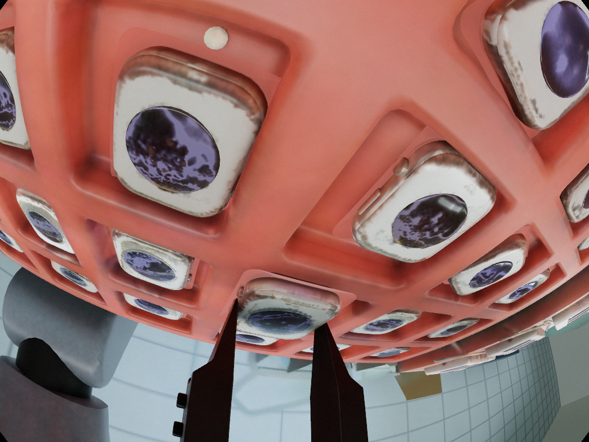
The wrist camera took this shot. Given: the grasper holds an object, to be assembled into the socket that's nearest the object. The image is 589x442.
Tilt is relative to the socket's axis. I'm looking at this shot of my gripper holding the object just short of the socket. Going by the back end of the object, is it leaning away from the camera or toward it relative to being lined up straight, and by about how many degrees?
Toward the camera, 4°
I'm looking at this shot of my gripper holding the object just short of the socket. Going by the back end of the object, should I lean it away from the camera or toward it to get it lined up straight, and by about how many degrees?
Away from the camera, 4°
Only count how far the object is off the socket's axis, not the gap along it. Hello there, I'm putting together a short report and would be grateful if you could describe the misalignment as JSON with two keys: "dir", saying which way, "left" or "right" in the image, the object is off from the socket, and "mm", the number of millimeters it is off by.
{"dir": "left", "mm": 7.0}
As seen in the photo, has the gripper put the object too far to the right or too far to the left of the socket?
It has put it too far to the left.
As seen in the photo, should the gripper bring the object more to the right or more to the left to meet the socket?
It should bring it more to the right.
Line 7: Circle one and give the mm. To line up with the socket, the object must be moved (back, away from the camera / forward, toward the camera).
Back, away from the camera, 21.0 mm
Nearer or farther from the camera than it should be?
nearer
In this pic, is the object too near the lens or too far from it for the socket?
Too near
